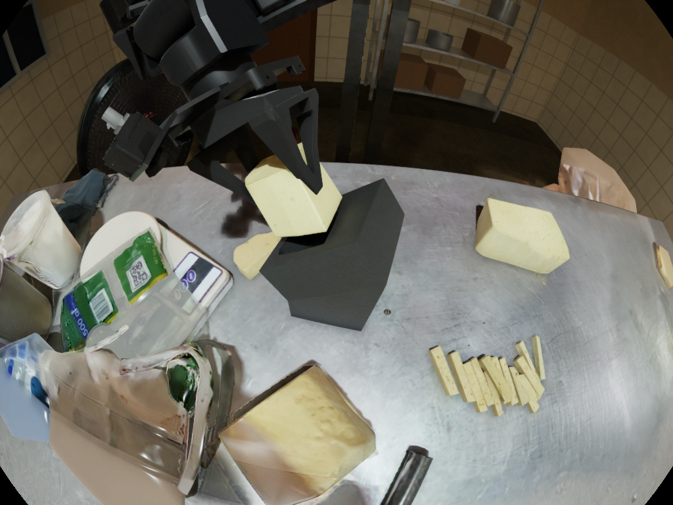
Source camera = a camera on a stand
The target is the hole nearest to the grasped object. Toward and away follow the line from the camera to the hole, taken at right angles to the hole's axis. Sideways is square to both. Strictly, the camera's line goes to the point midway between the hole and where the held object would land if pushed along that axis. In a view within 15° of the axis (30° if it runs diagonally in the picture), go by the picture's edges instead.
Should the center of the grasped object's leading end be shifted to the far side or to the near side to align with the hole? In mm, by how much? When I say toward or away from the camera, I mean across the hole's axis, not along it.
Unclear from this view: probably between 7.0 mm to the near side and 5.0 mm to the far side. I'd look again from closer, or from another side.

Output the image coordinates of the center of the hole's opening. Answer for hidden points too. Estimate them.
(307, 233)

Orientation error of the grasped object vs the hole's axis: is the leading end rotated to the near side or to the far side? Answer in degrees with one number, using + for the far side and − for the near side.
7

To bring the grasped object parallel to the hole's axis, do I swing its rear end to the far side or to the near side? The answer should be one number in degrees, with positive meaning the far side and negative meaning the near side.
7

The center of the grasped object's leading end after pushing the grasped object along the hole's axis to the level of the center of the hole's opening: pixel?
(313, 227)

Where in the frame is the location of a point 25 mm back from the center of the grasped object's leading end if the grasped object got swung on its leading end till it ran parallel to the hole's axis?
(290, 197)

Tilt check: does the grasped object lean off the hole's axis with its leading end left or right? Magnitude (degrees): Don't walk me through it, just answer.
left, 6°

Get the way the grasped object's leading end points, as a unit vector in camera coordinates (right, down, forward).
[0.42, 0.72, 0.55]

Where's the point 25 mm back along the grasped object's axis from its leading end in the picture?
(293, 196)

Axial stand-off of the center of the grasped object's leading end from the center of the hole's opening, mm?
9.5 mm

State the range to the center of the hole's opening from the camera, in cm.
24.4 cm

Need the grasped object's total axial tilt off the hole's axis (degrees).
9°
